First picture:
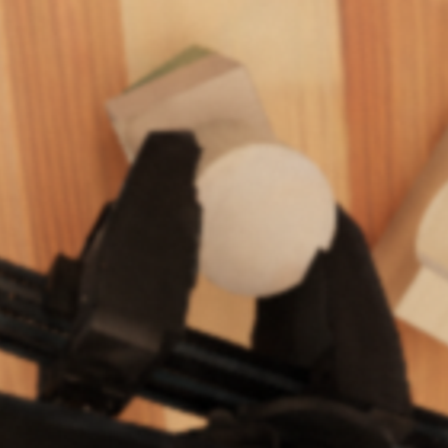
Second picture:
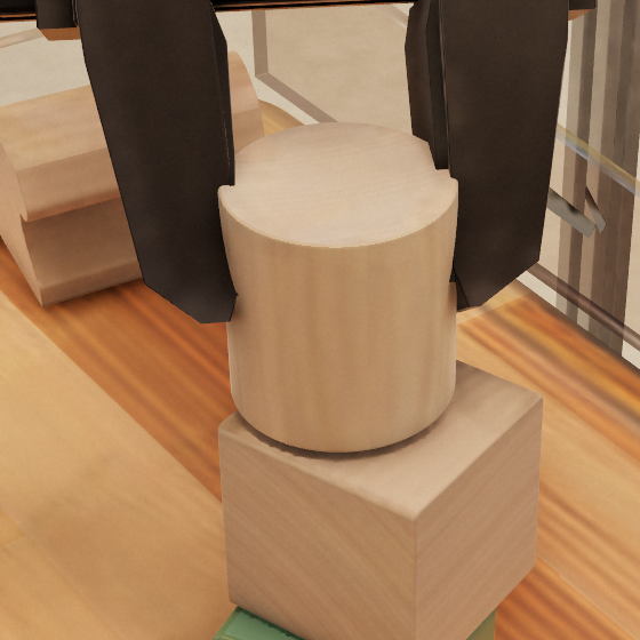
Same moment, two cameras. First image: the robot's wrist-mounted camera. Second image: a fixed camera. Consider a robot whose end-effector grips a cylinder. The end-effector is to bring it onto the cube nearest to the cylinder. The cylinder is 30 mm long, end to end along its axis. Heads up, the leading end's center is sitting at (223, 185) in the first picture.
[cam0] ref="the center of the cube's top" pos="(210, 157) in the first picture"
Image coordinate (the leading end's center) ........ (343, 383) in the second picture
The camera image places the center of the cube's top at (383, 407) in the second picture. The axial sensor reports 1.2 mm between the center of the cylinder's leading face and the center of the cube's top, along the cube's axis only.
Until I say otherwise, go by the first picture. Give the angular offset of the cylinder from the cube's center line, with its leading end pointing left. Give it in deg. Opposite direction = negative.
0.6
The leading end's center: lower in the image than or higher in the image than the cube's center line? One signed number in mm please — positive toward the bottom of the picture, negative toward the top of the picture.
5.6
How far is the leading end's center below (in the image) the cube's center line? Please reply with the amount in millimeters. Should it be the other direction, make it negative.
5.6
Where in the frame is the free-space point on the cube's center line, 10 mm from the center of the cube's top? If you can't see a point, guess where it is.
(220, 167)
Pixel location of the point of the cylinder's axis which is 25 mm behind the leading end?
(254, 215)
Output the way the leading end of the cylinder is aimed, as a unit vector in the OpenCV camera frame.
[-0.19, -0.26, 0.95]
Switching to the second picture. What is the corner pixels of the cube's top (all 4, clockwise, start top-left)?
(214, 424), (355, 313), (546, 391), (415, 516)
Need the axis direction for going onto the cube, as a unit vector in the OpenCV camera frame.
[-0.06, 0.84, 0.55]
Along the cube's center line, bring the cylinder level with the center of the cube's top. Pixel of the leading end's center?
(344, 391)
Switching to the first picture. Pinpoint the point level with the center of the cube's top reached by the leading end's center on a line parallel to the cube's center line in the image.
(221, 183)
